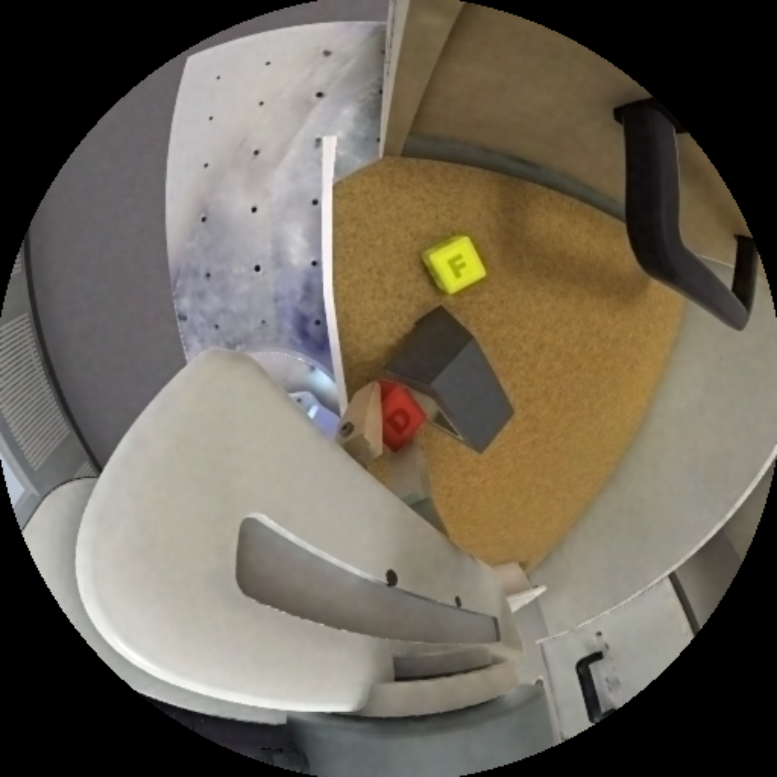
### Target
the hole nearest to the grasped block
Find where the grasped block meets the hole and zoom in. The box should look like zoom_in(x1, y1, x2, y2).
zoom_in(360, 310, 520, 470)
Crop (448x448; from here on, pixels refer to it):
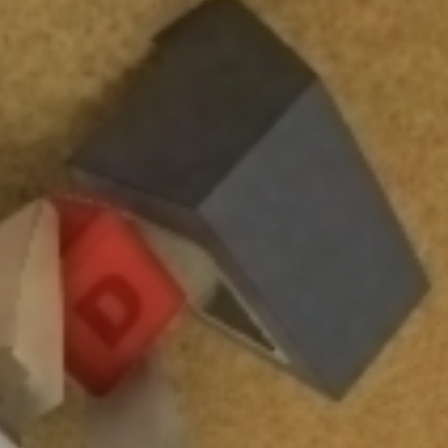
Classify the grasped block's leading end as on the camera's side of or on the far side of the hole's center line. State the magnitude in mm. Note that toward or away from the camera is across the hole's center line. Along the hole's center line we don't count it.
Unclear from this view: somewhere between 20.0 mm to the camera's side and 2.0 mm to the far side. I'd look again from closer, or from another side.
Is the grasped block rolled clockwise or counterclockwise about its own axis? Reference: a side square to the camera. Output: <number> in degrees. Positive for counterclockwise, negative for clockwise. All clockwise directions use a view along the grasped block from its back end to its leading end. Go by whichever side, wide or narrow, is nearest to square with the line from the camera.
-29
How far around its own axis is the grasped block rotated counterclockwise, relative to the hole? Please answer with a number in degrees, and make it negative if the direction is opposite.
1
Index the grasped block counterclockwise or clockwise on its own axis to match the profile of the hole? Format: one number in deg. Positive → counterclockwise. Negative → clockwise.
-1
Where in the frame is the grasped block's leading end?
(120, 241)
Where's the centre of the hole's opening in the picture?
(198, 283)
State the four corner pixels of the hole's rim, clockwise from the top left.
(118, 214), (200, 251), (280, 356), (196, 308)
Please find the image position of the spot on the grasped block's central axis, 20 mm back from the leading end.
(67, 300)
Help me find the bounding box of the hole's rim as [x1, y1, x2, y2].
[118, 214, 280, 356]
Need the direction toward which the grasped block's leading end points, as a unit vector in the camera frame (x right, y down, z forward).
[0.66, -0.71, 0.25]
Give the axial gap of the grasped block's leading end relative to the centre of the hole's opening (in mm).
6.4 mm
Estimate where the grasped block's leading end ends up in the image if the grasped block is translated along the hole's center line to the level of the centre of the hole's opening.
(138, 223)
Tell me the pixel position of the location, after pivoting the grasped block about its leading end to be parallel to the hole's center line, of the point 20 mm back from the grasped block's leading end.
(64, 298)
